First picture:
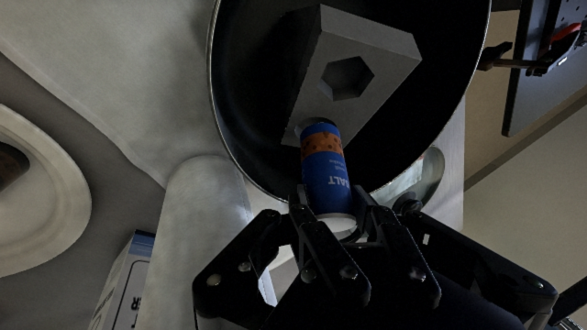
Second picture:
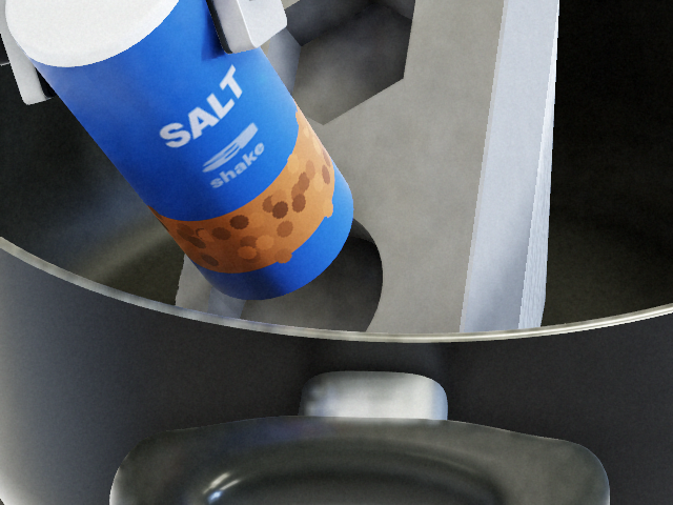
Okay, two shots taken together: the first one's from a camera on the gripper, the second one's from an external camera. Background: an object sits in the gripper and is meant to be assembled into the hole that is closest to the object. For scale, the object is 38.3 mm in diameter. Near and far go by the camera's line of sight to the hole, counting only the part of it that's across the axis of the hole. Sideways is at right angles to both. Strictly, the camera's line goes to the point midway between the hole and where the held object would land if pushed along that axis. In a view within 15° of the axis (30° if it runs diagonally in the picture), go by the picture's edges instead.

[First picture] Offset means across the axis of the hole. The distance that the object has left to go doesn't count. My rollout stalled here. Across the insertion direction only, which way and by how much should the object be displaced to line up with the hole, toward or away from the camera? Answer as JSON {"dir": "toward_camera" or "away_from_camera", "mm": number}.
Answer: {"dir": "away_from_camera", "mm": 9.3}

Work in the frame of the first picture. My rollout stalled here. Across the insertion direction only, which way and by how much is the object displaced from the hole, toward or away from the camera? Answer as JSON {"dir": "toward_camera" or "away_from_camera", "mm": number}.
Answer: {"dir": "toward_camera", "mm": 9.3}

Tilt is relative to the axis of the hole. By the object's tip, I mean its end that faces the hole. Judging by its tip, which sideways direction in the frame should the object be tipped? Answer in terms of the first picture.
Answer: Right

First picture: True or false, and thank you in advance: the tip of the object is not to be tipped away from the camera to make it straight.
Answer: True

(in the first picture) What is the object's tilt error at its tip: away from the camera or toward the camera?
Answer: The tip is off by 4.9° away from the camera.

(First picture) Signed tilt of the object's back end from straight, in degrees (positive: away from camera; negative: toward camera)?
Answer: -4.9°

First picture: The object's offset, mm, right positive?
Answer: 3.6 mm

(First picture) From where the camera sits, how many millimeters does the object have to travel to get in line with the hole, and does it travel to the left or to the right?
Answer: 3.6 mm, to the left
